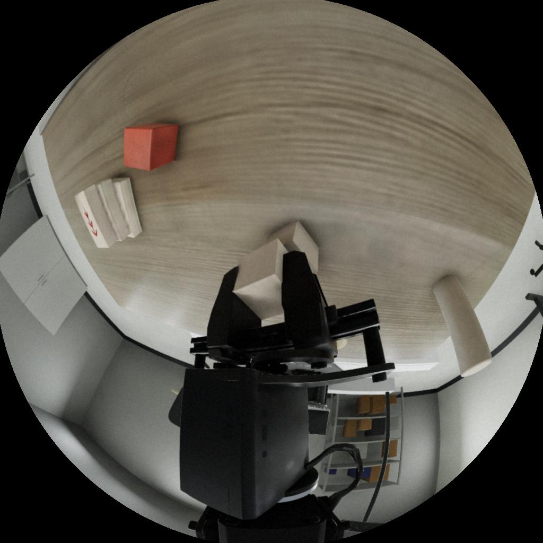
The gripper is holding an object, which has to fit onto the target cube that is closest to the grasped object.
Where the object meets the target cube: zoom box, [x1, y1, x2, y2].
[200, 190, 350, 340]
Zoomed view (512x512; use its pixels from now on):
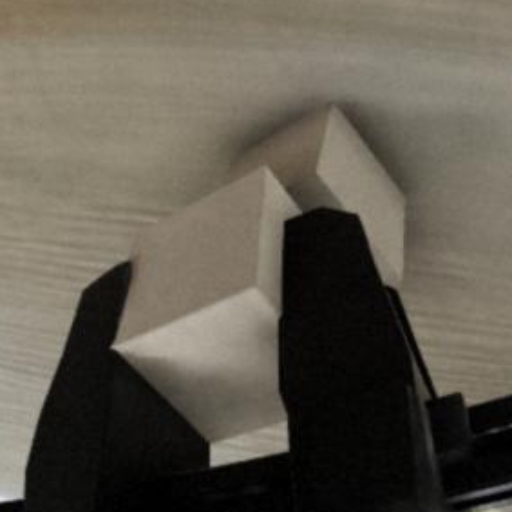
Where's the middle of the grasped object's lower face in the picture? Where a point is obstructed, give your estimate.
(243,253)
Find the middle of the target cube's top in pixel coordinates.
(299,259)
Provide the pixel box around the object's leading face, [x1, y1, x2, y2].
[133, 163, 349, 325]
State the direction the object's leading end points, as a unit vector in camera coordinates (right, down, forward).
[0.07, -0.69, 0.72]
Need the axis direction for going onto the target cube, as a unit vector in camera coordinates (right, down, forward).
[0.21, -0.66, 0.73]
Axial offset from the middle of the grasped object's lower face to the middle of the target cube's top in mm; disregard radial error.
4.9 mm
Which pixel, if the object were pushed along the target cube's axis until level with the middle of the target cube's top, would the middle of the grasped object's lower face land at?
(248,237)
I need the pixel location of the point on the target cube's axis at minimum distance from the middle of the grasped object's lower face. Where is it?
(295,276)
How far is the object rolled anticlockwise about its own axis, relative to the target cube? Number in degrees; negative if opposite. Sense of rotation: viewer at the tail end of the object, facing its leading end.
-5.9
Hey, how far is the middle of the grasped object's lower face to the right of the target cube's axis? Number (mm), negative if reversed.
-10.4
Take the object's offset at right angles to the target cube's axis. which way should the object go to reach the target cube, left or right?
right
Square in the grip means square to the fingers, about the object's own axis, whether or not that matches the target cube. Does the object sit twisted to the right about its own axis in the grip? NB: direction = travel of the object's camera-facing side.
No
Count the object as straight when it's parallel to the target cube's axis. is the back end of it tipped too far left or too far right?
right
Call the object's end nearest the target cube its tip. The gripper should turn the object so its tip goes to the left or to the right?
So the tip goes to the right.
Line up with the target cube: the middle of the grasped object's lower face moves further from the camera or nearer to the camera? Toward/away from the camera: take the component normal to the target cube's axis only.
Further
